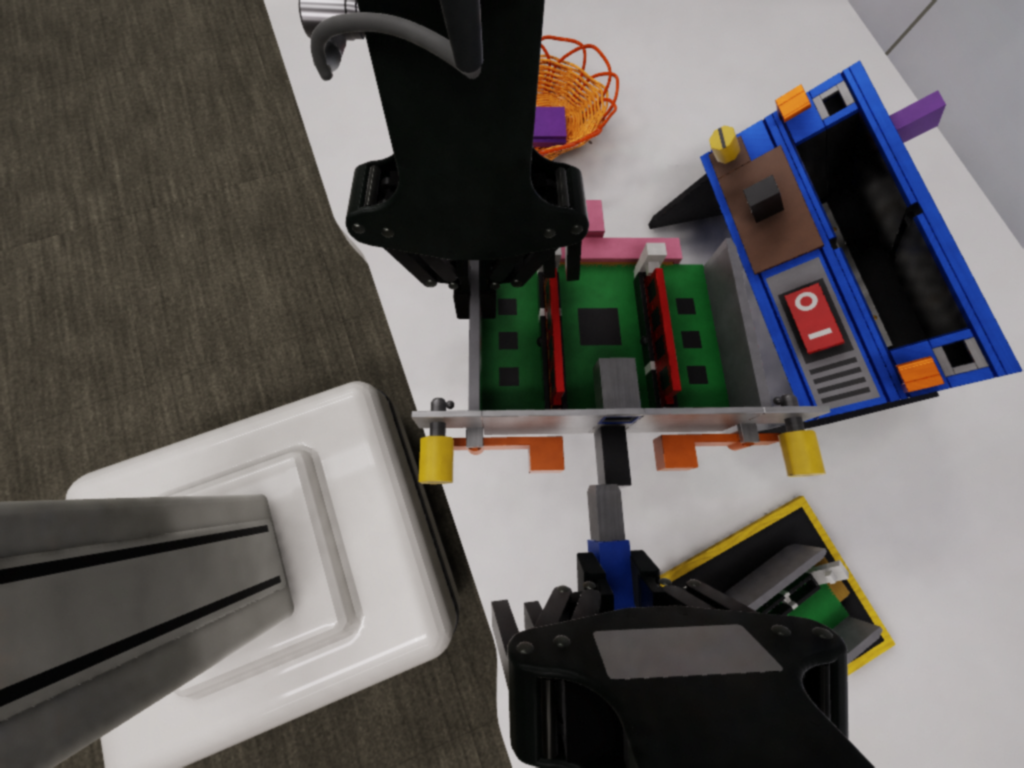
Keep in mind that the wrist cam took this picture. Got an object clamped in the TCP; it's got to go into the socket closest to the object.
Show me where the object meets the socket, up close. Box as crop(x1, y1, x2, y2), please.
crop(460, 370, 690, 600)
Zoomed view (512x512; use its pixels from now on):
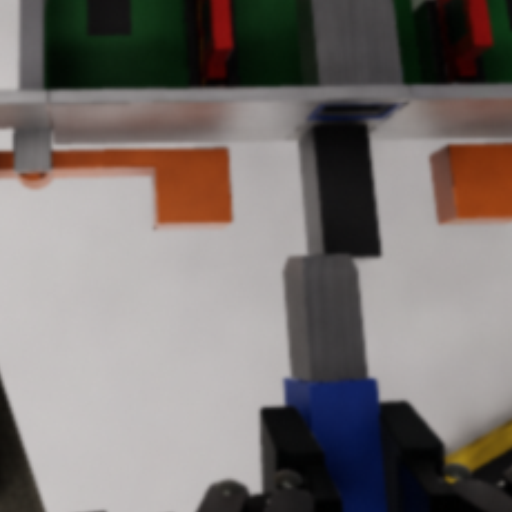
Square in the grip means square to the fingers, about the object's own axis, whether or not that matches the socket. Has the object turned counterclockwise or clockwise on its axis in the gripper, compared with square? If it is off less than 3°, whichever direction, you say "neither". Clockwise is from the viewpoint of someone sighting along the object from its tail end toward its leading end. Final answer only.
clockwise
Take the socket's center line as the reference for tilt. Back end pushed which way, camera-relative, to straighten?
Toward the camera.
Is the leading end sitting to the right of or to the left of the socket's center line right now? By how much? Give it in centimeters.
left, 0.96 cm
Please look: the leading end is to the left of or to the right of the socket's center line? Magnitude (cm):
left, 0.96 cm
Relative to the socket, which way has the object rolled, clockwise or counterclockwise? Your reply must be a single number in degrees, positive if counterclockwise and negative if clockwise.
-11.4
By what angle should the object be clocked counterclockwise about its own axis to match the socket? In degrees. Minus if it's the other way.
11.4
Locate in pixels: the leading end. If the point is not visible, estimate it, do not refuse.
(318, 254)
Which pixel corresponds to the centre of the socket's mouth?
(354, 111)
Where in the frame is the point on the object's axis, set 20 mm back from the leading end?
(327, 361)
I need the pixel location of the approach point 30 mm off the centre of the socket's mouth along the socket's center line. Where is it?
(369, 262)
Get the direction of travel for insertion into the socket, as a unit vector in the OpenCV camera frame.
[-0.02, -0.95, 0.32]
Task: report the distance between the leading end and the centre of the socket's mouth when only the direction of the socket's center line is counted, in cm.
2.82 cm
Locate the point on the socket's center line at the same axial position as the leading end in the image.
(368, 252)
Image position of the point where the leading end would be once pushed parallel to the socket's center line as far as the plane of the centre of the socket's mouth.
(307, 115)
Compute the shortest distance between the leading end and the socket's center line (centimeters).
0.96 cm
